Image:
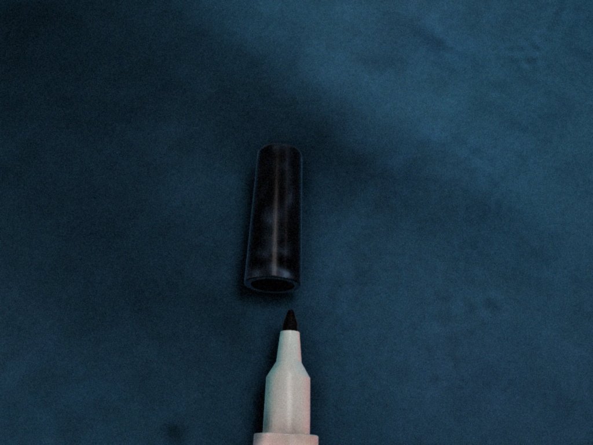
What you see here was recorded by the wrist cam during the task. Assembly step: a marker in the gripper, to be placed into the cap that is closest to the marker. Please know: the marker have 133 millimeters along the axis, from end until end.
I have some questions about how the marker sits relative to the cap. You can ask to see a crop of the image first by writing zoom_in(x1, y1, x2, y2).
zoom_in(220, 240, 400, 420)
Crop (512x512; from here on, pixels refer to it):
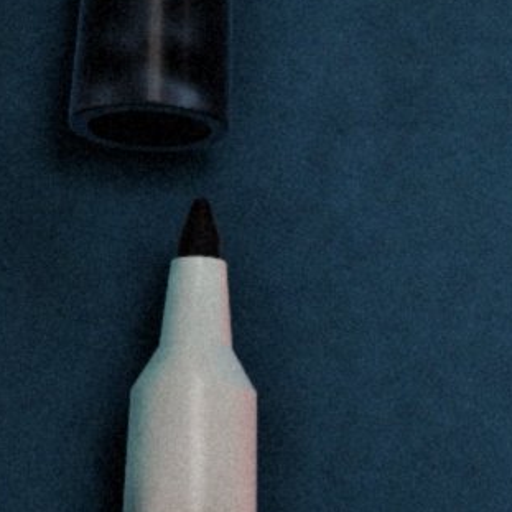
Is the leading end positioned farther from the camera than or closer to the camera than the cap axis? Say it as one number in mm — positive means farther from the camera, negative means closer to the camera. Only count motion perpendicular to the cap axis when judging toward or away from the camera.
-4
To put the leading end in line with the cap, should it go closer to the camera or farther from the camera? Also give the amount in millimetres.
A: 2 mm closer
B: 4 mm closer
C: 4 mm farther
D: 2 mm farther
C
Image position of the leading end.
[201, 200]
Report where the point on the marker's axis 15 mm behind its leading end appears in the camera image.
[195, 359]
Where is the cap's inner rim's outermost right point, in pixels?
[211, 132]
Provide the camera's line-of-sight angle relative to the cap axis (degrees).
73
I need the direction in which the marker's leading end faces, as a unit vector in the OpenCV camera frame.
[0.03, -0.92, 0.39]
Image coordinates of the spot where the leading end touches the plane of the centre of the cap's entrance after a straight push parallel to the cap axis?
[204, 120]
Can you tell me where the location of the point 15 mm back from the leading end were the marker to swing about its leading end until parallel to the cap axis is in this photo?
[194, 359]
